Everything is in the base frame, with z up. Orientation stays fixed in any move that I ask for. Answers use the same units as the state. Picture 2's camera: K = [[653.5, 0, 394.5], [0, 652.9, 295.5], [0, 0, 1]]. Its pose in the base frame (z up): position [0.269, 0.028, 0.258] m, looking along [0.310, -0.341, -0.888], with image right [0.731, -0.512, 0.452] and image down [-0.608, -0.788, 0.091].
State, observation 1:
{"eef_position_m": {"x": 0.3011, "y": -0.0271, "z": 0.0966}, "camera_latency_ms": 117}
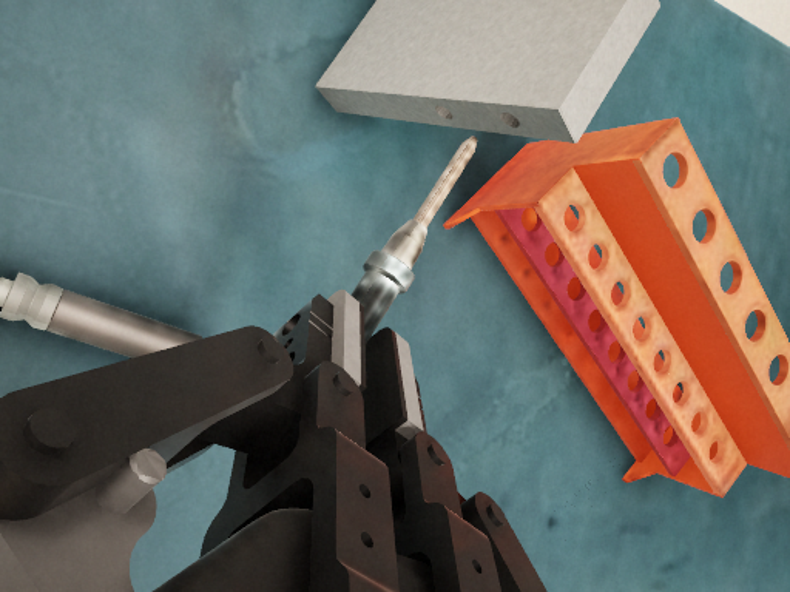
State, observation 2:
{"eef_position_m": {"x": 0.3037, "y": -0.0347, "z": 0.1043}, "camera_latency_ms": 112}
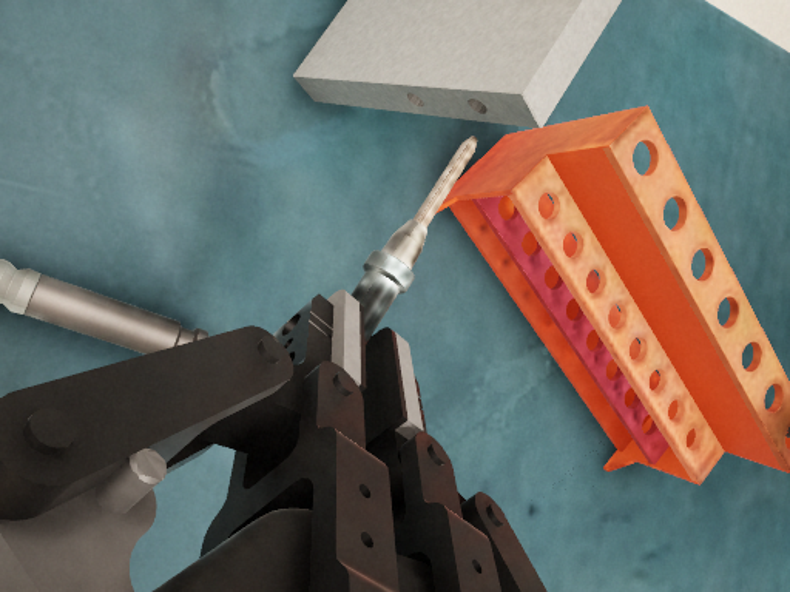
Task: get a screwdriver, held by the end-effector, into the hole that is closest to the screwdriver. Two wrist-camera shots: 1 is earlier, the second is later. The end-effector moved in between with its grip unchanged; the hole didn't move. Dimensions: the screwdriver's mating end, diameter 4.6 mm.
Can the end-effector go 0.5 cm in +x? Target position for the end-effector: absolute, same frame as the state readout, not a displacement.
{"x": 0.3087, "y": -0.0347, "z": 0.1043}
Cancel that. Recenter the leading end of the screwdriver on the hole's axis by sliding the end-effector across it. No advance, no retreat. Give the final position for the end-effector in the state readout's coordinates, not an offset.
{"x": 0.3024, "y": -0.0309, "z": 0.1024}
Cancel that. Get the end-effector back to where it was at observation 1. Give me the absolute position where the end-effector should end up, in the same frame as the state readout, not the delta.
{"x": 0.3011, "y": -0.0271, "z": 0.0966}
